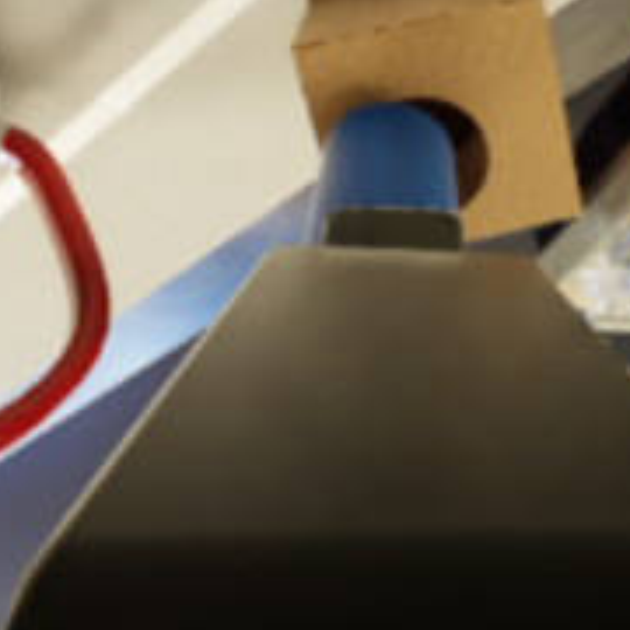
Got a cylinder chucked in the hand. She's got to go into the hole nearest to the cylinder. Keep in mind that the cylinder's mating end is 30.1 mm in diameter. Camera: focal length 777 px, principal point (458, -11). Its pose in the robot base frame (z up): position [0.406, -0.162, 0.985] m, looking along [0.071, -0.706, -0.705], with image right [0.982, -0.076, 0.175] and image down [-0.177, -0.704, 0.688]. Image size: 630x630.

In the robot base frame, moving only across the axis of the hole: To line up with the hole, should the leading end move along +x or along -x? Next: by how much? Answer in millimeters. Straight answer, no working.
+x, 8 mm
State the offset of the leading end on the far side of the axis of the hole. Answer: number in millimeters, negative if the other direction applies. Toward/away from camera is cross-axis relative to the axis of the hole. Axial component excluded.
-1
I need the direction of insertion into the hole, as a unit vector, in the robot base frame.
[0.04, -0.50, -0.87]
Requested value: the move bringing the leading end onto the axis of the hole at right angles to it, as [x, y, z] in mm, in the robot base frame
[7.5, -1.6, 1.3]
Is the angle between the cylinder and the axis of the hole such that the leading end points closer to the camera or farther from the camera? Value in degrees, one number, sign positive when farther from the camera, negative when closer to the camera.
-4
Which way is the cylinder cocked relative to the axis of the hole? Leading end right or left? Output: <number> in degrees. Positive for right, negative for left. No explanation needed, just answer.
+1
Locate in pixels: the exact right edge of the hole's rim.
(490, 159)
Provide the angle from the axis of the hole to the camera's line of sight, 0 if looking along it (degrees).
27 deg
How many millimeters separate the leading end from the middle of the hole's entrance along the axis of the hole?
1 mm
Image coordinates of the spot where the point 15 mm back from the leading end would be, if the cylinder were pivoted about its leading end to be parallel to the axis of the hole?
(387, 194)
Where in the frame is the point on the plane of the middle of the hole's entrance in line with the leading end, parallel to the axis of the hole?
(388, 158)
